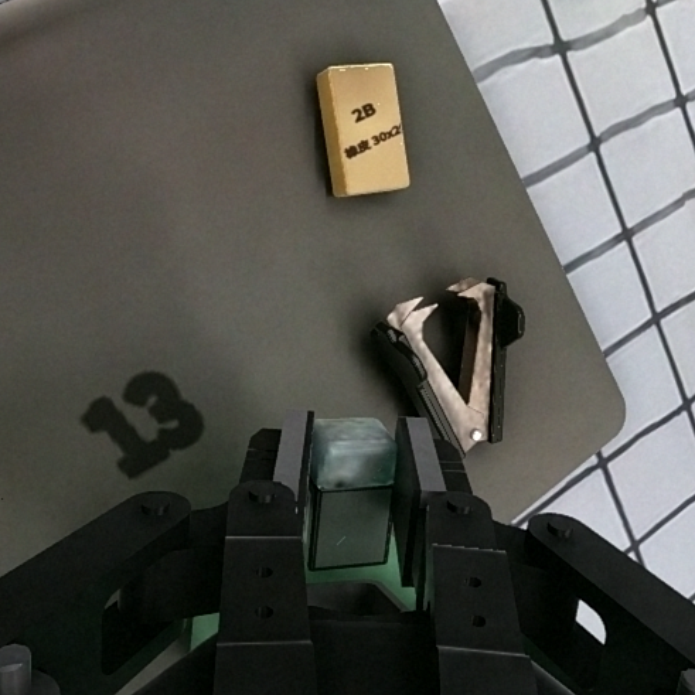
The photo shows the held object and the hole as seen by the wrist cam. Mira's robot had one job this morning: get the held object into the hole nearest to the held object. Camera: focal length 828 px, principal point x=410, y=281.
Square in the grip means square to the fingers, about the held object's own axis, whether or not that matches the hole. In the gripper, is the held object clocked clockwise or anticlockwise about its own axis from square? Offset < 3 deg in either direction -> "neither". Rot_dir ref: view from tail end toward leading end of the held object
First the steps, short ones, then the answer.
Across its leading end, its midline runs from x=300, y=554 to x=378, y=547
Square in the fingers, that would run from x=299, y=548 to x=380, y=553
So it's rolled about 15° anticlockwise
Answer: anticlockwise
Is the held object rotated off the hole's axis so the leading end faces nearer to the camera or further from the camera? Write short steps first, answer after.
If it were straight, the held object would be seen about 72° from end-on
It's seen about 58° from end-on
Its tail end leans 72 - 58 = 14° nearer to the camera, so its leading end points further from the camera
Answer: further
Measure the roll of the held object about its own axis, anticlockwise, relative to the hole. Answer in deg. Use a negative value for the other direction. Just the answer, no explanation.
-3
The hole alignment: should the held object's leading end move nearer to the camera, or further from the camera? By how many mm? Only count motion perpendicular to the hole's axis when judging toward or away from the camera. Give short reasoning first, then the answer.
Leading end at x=339, y=550, hole at x=344, y=599
Gap along the axis ≈ 9.5 mm
Pushed straight in, it lands at x=336, y=589
Its miss has a component of 10.0 px further from the camera
Scale that way ≈ 1.59 px/mm
Offset = 10.0 / 1.59 = 6.3 mm
Answer: 6.3 mm nearer
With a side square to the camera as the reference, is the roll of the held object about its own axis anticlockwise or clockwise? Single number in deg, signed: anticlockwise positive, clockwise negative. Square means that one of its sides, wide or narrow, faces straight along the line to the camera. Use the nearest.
18
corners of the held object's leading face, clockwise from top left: x=293, y=535, x=368, y=529, x=388, y=566, x=307, y=574
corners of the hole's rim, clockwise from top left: x=288, y=587, x=372, y=581, x=402, y=612, x=312, y=620
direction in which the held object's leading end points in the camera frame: [-0.12, 0.97, 0.23]
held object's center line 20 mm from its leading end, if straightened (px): x=347, y=469
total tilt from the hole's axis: 13 deg
